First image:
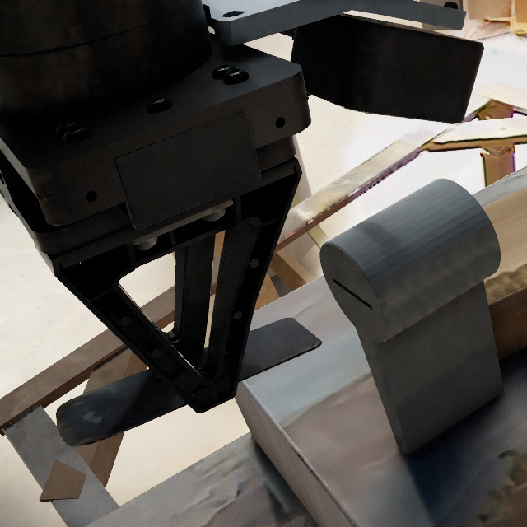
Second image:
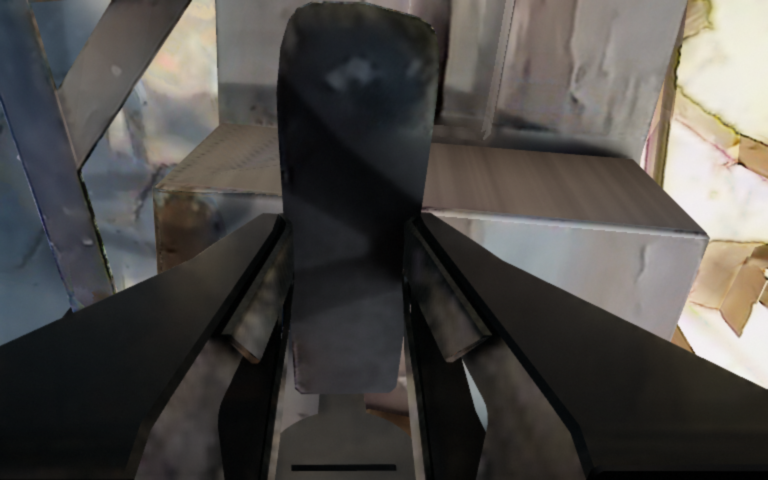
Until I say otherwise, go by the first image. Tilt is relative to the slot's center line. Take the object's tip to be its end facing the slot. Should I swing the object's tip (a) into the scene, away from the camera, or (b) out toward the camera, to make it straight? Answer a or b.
b
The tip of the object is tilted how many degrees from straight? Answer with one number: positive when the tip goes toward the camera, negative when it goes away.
-6°
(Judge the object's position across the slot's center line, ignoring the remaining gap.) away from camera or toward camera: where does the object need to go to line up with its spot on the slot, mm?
toward camera, 2 mm
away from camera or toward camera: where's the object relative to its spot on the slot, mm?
away from camera, 2 mm
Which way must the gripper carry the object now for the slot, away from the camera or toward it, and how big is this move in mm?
Toward the camera, 2 mm.
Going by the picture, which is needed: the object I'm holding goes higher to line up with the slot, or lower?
higher
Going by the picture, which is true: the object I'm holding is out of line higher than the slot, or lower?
lower
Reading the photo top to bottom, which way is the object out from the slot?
Toward the bottom
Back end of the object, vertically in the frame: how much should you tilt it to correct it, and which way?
8°, down
